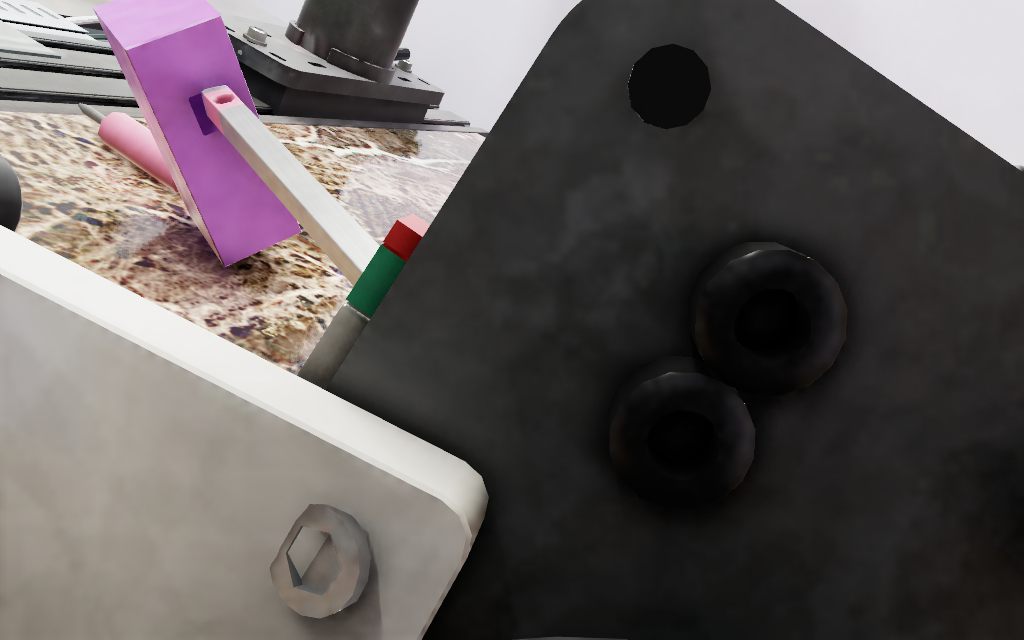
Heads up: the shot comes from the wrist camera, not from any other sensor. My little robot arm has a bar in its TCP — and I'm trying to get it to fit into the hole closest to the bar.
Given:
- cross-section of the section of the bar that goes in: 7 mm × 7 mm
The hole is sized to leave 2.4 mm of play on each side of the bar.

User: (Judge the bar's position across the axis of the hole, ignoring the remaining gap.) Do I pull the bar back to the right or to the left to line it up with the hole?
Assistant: right
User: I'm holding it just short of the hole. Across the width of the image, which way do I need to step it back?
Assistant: To the right.
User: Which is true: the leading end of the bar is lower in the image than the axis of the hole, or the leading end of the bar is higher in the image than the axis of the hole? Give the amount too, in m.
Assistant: higher, 0.0051 m
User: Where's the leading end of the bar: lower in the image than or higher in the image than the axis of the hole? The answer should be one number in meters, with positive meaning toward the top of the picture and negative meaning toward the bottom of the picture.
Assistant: 0.0051
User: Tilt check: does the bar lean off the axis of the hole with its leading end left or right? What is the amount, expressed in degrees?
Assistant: 0°
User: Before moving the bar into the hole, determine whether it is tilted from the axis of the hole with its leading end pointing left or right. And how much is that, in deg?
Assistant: 0°
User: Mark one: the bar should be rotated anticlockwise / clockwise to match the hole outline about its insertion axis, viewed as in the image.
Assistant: anticlockwise
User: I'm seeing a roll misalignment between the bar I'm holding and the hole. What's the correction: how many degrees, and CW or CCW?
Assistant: 7° CCW
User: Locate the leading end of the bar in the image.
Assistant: [209, 92]
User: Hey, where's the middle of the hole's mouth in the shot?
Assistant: [216, 109]
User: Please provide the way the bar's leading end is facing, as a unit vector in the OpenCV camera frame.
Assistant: [-0.54, -0.51, 0.67]
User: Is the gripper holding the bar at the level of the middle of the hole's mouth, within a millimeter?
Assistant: yes
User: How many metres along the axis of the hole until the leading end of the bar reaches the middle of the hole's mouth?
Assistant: 0.0004 m
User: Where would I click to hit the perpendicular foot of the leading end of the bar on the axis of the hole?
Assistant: [216, 110]
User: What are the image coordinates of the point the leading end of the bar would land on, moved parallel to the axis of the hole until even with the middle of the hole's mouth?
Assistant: [209, 92]
